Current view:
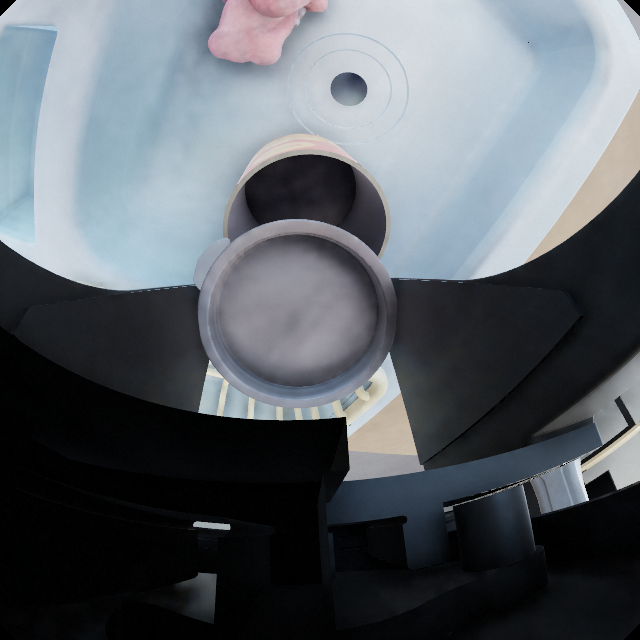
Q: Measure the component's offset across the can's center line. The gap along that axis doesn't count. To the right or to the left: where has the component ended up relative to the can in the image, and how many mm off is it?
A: To the left, 6.5 mm

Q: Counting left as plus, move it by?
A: -6.5 mm

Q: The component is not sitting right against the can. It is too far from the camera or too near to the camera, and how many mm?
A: Too far from the camera, by 20.1 mm.

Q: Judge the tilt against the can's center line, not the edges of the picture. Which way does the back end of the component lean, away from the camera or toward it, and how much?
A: Toward the camera, 22 degrees.

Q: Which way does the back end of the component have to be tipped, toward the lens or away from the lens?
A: Away from the lens

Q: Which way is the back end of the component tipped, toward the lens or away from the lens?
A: Toward the lens
